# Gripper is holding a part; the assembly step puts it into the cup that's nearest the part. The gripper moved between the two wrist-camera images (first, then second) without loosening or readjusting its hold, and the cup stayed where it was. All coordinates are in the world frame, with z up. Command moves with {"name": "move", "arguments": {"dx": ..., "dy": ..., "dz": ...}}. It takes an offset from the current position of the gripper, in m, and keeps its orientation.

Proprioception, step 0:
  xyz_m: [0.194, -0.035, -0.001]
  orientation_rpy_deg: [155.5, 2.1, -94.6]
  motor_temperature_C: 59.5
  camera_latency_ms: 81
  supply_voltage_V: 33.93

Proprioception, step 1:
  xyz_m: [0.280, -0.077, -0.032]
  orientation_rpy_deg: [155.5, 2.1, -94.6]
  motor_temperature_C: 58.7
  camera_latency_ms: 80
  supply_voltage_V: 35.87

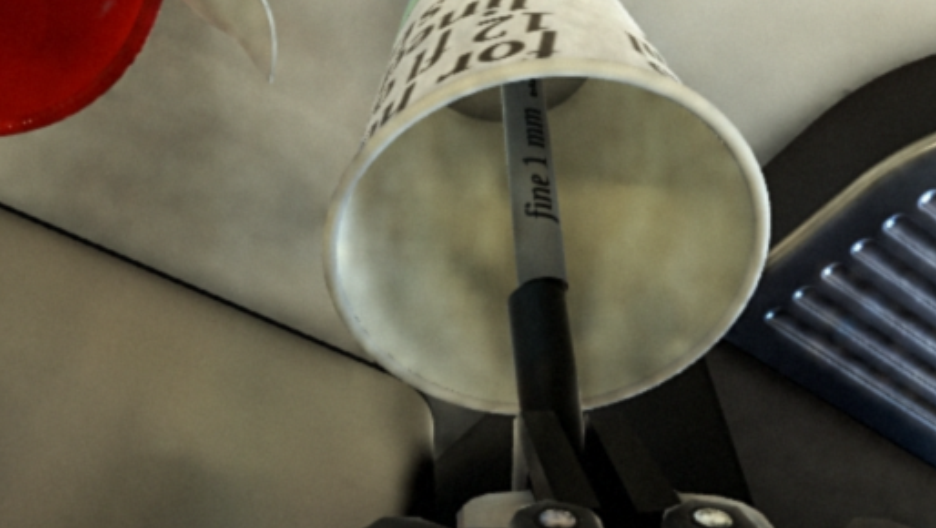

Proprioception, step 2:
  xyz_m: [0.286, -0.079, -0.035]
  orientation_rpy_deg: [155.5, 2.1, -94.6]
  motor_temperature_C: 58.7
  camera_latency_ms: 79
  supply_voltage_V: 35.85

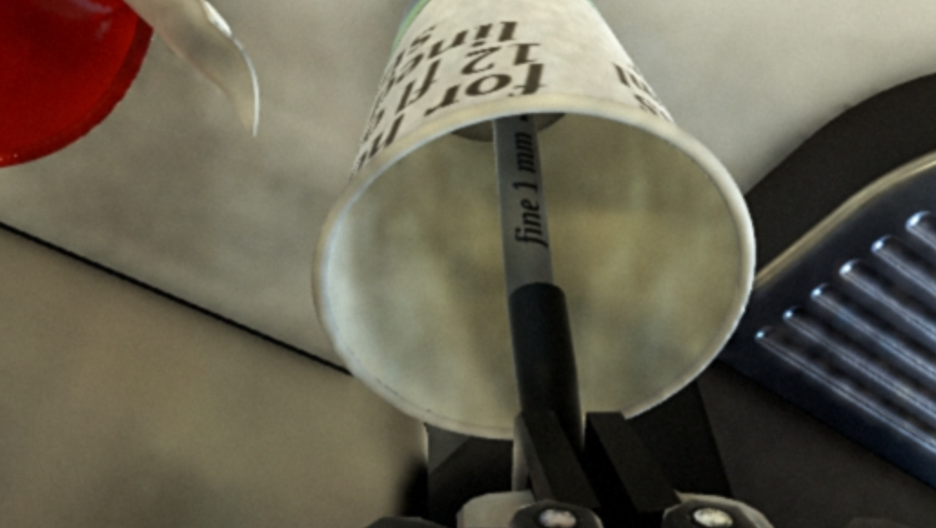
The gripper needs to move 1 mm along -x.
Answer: {"name": "move", "arguments": {"dx": -0.001, "dy": 0.000, "dz": 0.000}}
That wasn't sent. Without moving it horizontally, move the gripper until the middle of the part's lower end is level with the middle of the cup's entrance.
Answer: {"name": "move", "arguments": {"dx": 0.000, "dy": 0.000, "dz": -0.001}}
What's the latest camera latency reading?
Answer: 79 ms
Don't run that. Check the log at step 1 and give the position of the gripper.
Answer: [0.280, -0.077, -0.032]
